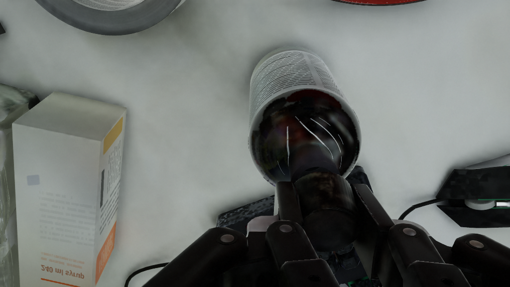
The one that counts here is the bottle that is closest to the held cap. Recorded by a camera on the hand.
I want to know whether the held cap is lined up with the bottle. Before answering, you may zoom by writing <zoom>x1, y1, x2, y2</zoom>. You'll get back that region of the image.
<zoom>260, 130, 370, 240</zoom>
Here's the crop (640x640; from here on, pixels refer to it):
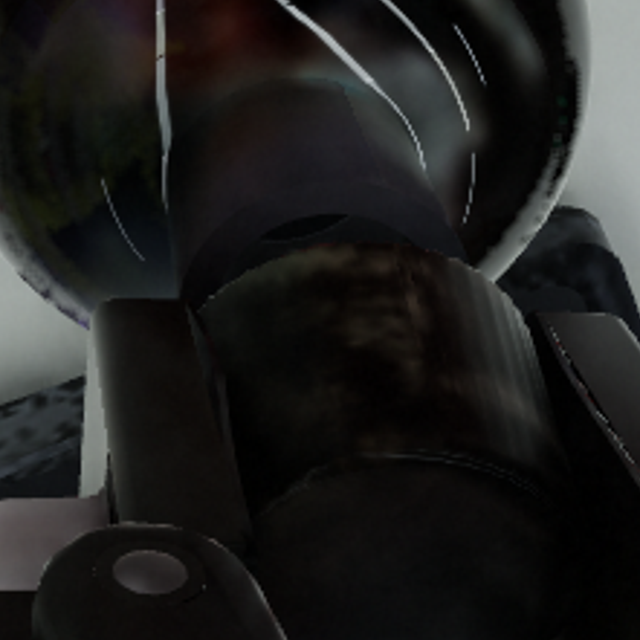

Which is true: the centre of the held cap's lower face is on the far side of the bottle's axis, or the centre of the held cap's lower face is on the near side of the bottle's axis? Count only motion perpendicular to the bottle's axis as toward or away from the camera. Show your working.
Leading end at [347, 377], bottle at [325, 308]
Gap along the axis ≈ 5.5 mm
Pushed straight on, it lands at [335, 335]
Its miss has a component of 28.4 px to the far side
Scale that way ≈ 11.02 px/mm
Offset = 28.4 / 11.02 = 2.6 mm
Answer: far side

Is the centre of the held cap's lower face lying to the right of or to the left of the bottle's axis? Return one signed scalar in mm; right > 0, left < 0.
+0.2

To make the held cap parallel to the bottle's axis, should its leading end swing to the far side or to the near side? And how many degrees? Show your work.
If it were straight, the held cap would be seen about 36° from end-on
It's seen about 45° from end-on
Its back end leans 45 - 36 = 9° to the far side, so its leading end points to the near side
Answer: far side, 9°

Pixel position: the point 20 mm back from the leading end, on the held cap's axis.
[390, 589]

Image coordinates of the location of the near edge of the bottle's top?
[292, 184]

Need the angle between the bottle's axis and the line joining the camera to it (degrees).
35°

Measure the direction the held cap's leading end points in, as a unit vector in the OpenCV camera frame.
[-0.01, -0.59, 0.80]
